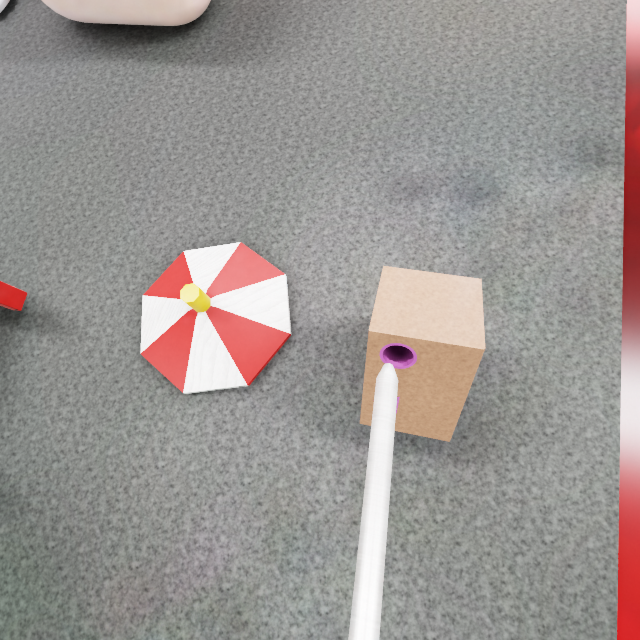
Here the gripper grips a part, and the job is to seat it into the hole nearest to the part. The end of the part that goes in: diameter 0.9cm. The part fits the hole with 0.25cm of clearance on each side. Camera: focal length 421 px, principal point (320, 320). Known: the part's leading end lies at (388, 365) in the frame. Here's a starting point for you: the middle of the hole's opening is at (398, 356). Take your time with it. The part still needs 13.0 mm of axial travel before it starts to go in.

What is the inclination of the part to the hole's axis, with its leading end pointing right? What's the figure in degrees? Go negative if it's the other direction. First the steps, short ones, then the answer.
Leading end at (388, 365)
50 mm back along its center line: (377, 486)
If it were straight, that would be at (370, 474)
The difference has a component of 8.7 px right
At about 2.93 px/mm, that's 8.7 / 2.93 = 3.0 mm
Its rear end leans asin(3.0 / 50) = 3° that way, so its leading end points left
=> -3
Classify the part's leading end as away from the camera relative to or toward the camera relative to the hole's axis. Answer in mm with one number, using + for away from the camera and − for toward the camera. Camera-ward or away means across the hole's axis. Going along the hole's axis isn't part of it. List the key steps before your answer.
Leading end at (388, 365), hole at (398, 356)
Gap along the axis ≈ 13.0 mm
Pushed straight in, it lands at (392, 343)
Its miss has a component of 11.6 px toward the camera
Scale that way ≈ 1.53 px/mm
Offset = 11.6 / 1.53 = 7.6 mm
=> -7.6
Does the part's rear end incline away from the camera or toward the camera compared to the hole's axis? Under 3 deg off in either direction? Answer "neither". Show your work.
If it were straight, the part would be seen about 49° from end-on
It's seen about 60° from end-on
Its rear end leans 60 - 49 = 11° away from the camera, so its leading end points toward the camera
=> Away
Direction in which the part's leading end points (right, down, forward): [0.17, -0.80, 0.57]
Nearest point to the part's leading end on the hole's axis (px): (394, 377)
